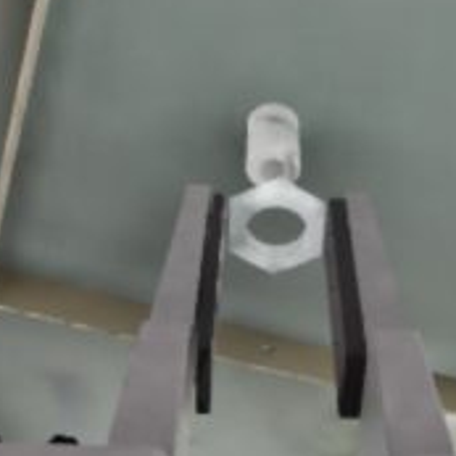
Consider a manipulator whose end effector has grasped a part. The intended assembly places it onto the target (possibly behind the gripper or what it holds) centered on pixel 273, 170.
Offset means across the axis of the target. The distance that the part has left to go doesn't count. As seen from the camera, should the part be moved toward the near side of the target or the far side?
far
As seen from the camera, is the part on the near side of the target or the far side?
near
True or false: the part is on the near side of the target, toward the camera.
True
